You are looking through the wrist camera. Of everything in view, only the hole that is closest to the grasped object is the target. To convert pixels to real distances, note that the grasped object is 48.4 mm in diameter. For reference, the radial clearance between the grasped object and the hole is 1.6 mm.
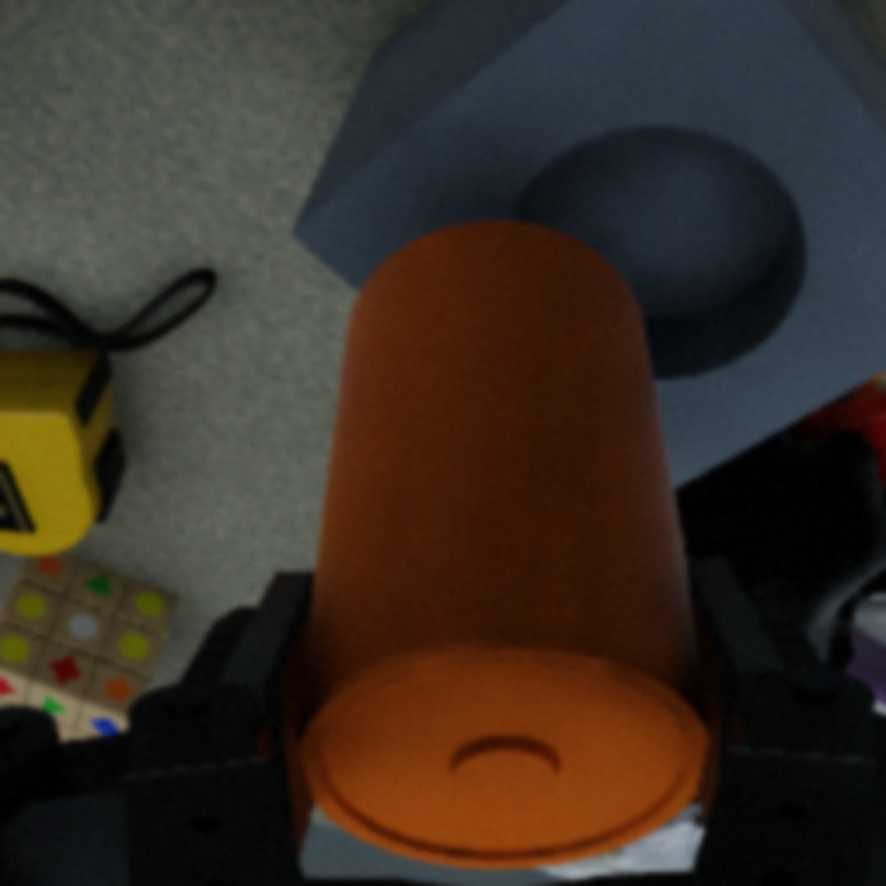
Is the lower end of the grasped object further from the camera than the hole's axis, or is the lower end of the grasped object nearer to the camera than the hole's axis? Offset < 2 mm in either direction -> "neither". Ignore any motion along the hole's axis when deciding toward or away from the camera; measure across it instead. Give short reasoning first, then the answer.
Leading end at (495, 345), hole at (655, 262)
Gap along the axis ≈ 20.4 mm
Pushed straight in, it lands at (506, 276)
Its miss has a component of 24.1 px further from the camera
Scale that way ≈ 4.76 px/mm
Offset = 24.1 / 4.76 = 5.1 mm
Final answer: further
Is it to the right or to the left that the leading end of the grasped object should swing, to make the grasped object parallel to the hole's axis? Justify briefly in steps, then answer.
Leading end at (495, 345)
50 mm back along its center line: (500, 575)
If it were straight, that would be at (460, 575)
The difference has a component of 40.6 px to the right
At about 7.58 px/mm, that's 40.6 / 7.58 = 5.4 mm
Its rear end leans asin(5.4 / 50) = 6° that way, so its leading end points to the left
Final answer: right
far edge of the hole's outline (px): (642, 380)
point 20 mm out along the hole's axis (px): (657, 330)
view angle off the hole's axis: 33 degrees
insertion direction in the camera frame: [0.11, -0.68, 0.73]
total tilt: 6 degrees
